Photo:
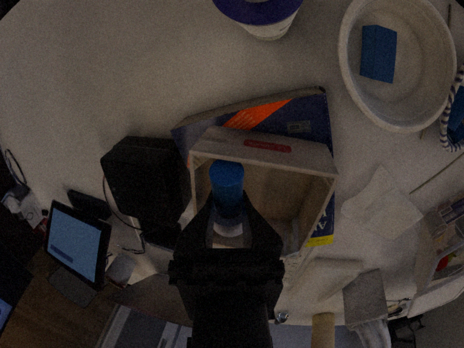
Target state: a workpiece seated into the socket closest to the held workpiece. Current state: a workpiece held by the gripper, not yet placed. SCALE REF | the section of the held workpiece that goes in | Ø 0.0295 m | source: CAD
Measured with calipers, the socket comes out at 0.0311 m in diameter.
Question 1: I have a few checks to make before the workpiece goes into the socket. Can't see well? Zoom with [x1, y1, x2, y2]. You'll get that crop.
[170, 130, 270, 230]
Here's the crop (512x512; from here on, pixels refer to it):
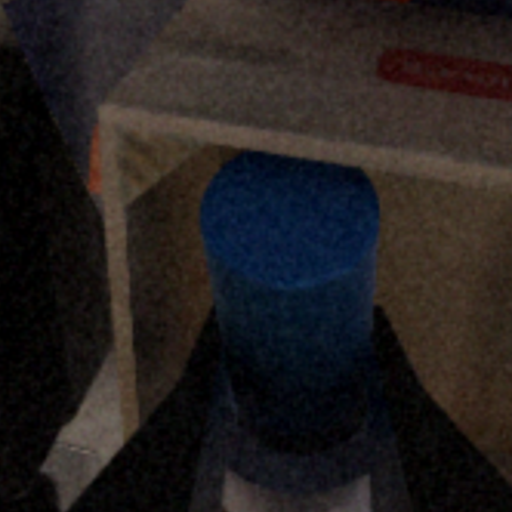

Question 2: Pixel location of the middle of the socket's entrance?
[301, 388]

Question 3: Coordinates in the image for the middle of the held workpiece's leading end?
[298, 372]

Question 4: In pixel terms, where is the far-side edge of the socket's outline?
[296, 325]

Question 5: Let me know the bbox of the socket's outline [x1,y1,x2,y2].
[229, 325, 373, 454]

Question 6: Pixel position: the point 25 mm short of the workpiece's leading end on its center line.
[295, 314]

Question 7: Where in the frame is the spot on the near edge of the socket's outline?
[307, 454]

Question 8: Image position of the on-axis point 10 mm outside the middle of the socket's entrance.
[300, 366]

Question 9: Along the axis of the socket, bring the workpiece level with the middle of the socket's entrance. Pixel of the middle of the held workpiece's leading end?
[299, 381]

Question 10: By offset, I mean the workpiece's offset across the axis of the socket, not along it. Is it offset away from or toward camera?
Away

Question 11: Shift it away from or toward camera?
Toward

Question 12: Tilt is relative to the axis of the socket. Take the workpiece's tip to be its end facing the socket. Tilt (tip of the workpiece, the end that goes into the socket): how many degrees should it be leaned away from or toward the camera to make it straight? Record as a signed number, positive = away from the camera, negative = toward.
-1.6°
